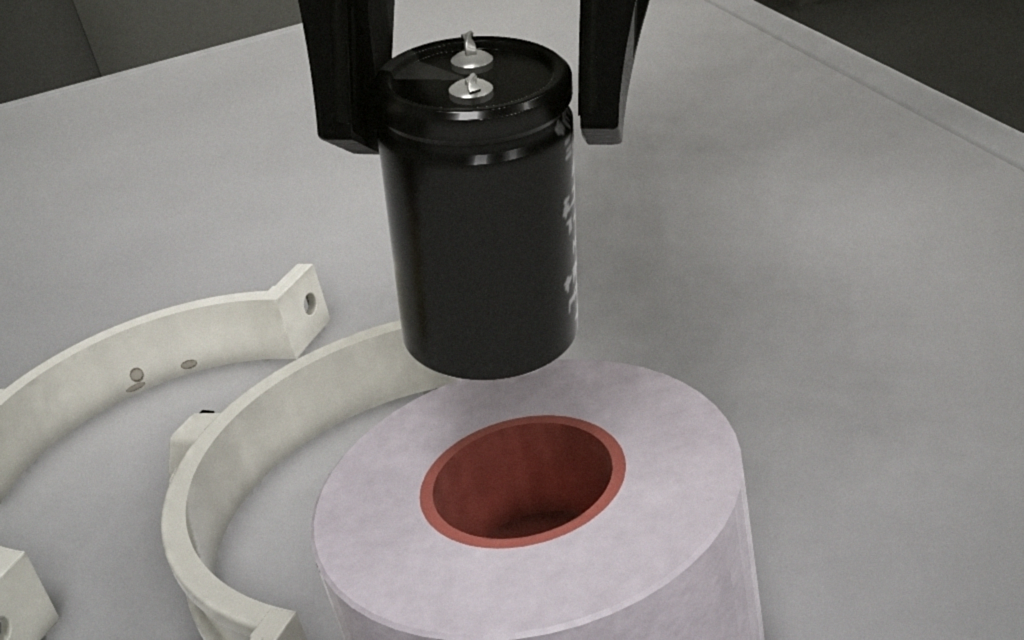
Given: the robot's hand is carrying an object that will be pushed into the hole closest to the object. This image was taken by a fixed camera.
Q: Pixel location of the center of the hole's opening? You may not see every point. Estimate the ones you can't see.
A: (521, 477)
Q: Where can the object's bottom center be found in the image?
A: (490, 332)
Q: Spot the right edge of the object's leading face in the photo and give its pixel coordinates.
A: (576, 321)
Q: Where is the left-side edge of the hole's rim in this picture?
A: (432, 498)
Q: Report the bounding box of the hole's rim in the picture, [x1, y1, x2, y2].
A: [432, 422, 611, 538]
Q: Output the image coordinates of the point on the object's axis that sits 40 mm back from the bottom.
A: (473, 99)
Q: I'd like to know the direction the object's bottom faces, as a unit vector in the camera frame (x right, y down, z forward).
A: [0.05, 0.82, 0.57]
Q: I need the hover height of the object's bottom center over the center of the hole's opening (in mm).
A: 31.8 mm
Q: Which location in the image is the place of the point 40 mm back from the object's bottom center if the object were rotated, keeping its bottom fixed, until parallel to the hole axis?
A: (433, 95)
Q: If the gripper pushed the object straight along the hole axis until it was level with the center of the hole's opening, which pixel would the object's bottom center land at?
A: (527, 489)
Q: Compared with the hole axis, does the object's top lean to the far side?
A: no
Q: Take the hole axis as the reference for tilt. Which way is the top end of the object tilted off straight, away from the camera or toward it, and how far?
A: Toward the camera, 6 degrees
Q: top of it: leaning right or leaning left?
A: right
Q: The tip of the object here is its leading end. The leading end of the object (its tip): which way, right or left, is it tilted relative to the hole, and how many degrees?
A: Left, 8°
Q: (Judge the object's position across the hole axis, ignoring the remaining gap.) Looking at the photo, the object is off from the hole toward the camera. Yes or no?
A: Yes
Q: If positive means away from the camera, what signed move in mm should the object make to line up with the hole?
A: +3.7 mm
